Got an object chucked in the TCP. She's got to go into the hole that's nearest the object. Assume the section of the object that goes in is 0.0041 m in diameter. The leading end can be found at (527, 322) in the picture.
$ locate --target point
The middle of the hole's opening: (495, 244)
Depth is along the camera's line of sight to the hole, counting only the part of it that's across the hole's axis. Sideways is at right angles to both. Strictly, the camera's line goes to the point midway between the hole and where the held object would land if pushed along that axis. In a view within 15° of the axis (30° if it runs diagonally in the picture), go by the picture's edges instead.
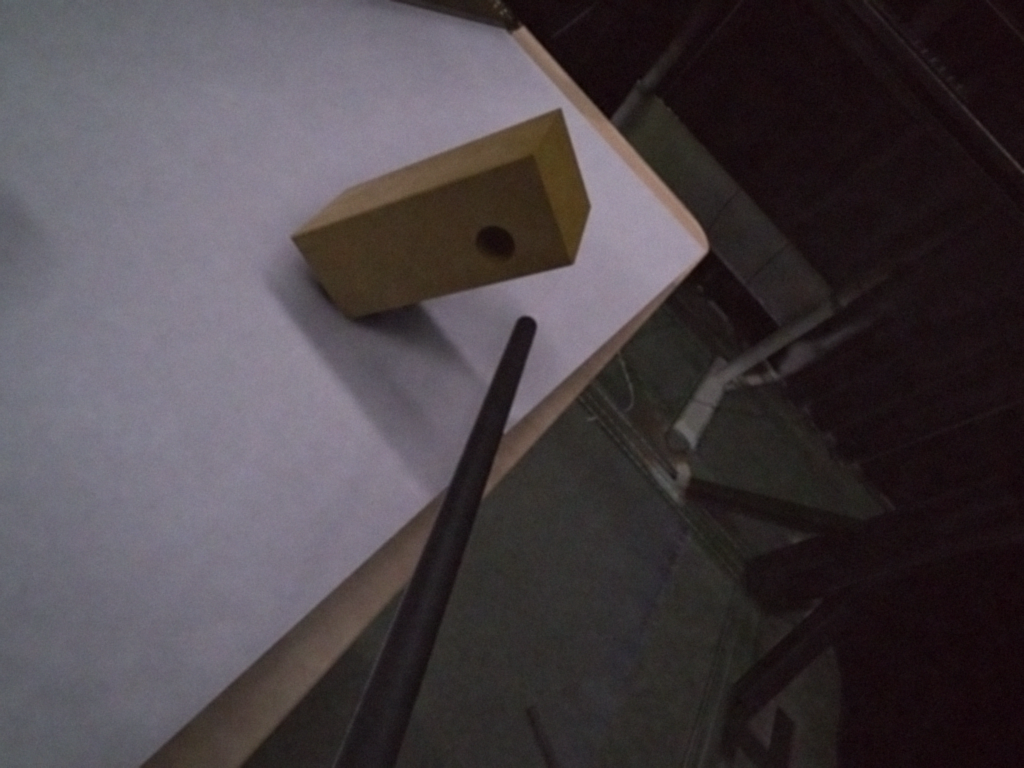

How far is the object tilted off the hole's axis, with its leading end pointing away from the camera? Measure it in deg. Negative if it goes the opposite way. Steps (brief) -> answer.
If it were straight, the object would be seen about 38° from end-on
It's seen about 37° from end-on
Its rear end leans 38 - 37 = 1° toward the camera, so its leading end points away from the camera
=> +1

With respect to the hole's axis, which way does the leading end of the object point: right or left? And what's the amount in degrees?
0°

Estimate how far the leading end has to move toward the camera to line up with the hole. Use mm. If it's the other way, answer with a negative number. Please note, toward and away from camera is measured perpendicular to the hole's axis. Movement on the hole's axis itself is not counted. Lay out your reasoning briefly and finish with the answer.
Leading end at (527, 322), hole at (495, 244)
Gap along the axis ≈ 1.6 mm
Pushed straight in, it lands at (529, 317)
Its miss has a component of 51.0 px away from the camera
Scale that way ≈ 4.95 px/mm
Offset = 51.0 / 4.95 = 10.3 mm
=> +10.3

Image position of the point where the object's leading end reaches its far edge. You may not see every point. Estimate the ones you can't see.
(523, 330)

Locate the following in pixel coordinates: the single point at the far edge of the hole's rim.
(489, 261)

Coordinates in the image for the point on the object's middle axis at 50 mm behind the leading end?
(428, 591)

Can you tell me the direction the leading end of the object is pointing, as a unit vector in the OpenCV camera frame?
[0.23, -0.65, 0.72]

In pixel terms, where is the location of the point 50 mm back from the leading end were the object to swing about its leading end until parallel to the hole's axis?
(426, 594)
